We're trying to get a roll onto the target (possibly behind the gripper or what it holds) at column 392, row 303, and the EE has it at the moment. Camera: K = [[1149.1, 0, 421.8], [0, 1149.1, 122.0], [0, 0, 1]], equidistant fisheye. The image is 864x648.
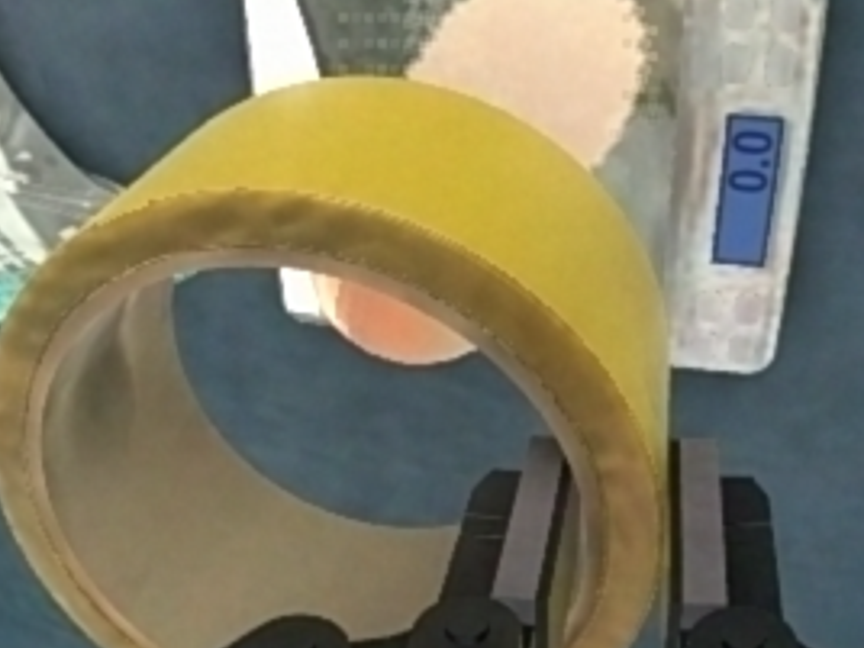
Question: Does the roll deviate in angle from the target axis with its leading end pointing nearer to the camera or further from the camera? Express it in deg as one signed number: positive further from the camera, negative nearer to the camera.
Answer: 13
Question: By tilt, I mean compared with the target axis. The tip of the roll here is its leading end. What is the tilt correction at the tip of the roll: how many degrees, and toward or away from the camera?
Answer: 13° toward the camera
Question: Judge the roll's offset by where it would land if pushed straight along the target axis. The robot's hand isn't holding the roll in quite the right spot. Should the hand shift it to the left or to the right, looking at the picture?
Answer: It should shift it to the left.
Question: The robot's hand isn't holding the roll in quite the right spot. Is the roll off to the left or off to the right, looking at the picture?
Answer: It's off to the right.
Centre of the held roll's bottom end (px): [381, 349]
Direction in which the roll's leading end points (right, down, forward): [0.20, -0.31, 0.93]
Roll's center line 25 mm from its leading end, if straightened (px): [337, 446]
